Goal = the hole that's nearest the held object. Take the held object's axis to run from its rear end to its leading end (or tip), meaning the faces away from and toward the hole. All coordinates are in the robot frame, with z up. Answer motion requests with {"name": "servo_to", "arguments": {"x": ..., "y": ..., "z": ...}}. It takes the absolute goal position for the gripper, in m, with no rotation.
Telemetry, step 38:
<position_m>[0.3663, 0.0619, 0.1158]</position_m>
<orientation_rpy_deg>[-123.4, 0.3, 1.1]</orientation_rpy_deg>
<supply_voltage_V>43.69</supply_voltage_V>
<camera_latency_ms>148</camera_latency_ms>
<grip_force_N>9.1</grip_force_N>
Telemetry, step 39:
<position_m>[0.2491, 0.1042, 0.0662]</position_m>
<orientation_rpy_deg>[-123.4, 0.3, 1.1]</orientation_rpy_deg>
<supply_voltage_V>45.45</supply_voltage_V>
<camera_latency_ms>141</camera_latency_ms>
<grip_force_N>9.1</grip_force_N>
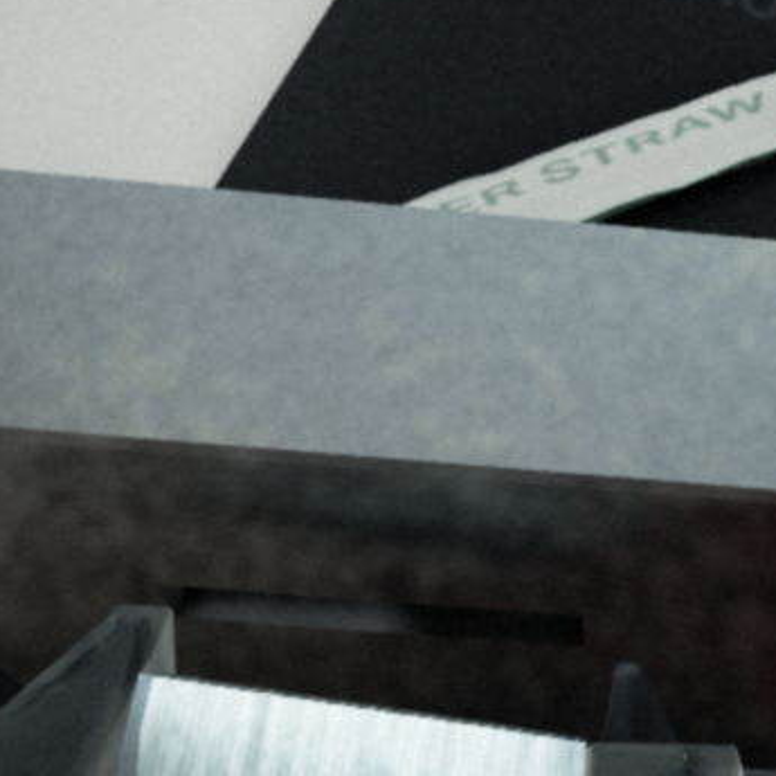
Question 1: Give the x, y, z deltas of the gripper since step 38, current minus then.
[-0.1172, 0.0423, -0.0496]

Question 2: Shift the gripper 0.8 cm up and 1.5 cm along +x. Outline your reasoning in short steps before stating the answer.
Now at [0.2491, 0.1042, 0.0662]
Move by [0.0150, 0.0000, 0.0080]
x: 0.2491 + 0.0150 = 0.2641
y: 0.1042 + 0.0000 = 0.1042
z: 0.0662 + 0.0080 = 0.0742
Final answer: {"name": "servo_to", "arguments": {"x": 0.2641, "y": 0.1042, "z": 0.0742}}
